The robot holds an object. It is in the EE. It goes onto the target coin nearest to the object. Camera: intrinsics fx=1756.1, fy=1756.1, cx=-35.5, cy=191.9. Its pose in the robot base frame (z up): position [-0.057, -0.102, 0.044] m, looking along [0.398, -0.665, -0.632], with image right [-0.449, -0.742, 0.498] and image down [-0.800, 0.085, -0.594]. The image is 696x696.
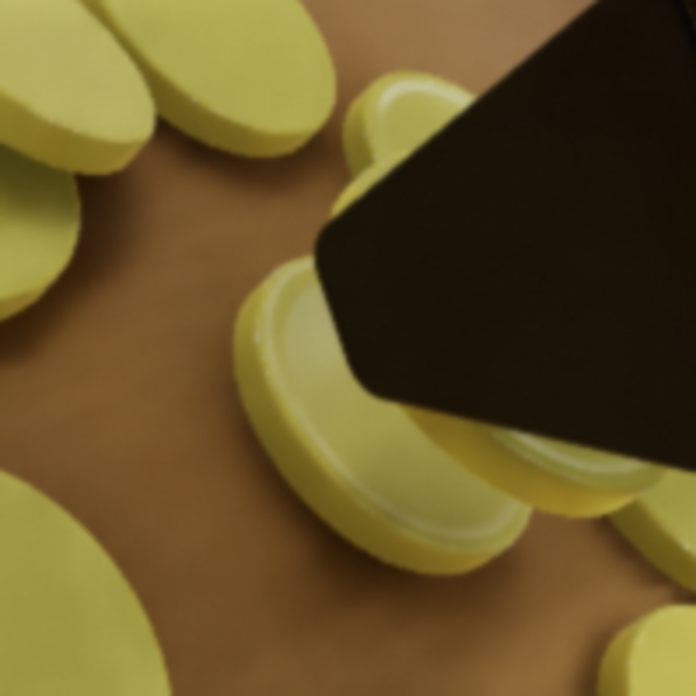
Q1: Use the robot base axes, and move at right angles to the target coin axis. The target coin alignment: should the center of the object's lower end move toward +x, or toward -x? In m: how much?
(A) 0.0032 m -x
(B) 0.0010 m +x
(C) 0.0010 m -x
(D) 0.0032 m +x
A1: D

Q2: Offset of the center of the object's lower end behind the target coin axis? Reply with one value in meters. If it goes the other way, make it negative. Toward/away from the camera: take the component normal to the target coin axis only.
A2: -0.0119

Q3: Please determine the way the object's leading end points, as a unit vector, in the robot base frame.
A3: [-0.01, 0.00, -1.00]

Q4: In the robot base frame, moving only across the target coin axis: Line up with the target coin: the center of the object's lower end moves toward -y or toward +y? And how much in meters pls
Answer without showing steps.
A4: 0.0115 m -y
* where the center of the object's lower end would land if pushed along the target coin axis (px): (337, 456)
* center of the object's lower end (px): (486, 338)
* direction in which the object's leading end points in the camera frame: [-0.49, 0.60, 0.63]
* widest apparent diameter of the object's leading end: 418 px
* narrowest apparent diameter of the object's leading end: 211 px

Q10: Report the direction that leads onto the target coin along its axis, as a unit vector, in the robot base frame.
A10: [0.00, 0.00, -1.00]
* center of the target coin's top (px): (401, 395)

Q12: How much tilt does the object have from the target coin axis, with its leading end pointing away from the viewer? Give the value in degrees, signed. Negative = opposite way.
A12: 0
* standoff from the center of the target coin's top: 0.0165 m
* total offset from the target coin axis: 0.0119 m
